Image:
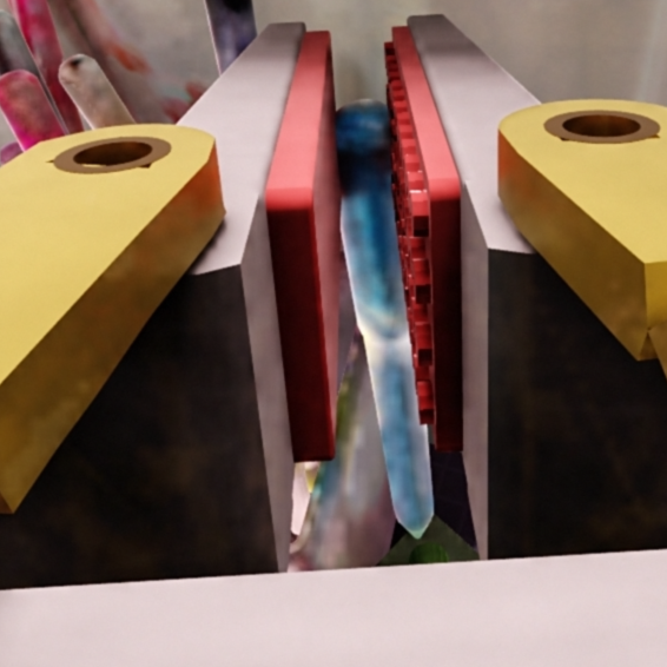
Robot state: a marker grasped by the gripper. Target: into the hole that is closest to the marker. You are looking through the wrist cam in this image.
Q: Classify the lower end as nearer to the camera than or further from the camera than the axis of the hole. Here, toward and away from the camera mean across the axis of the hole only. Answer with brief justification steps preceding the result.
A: Lower end at (417, 535), hole at (428, 562)
Gap along the axis ≈ 7.1 mm
Pushed straight in, it lands at (419, 546)
Its miss has a component of 17.7 px further from the camera
Scale that way ≈ 4.22 px/mm
Offset = 17.7 / 4.22 = 4.2 mm
So: Further

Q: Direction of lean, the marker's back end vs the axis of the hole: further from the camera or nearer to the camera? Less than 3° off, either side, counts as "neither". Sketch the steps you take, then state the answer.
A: If it were straight, the marker would be seen about 21° from end-on
It's seen about 22° from end-on
Its back end leans 22 - 21 = 1° further from the camera, so its lower end points nearer to the camera
So: neither

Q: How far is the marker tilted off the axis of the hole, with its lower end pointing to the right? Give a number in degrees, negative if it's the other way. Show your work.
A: Lower end at (417, 535)
50 mm back along its center line: (404, 433)
If it were straight, that would be at (402, 438)
The difference has a component of 2.5 px to the right
At about 5.27 px/mm, that's 2.5 / 5.27 = 0.5 mm
Its back end leans asin(0.5 / 50) = 1° that way, so its lower end points to the left
So: -1
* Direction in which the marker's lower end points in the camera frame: [0.08, 0.65, 0.76]
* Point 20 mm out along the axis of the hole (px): (424, 531)
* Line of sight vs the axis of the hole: 19°
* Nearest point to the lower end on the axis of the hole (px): (427, 552)
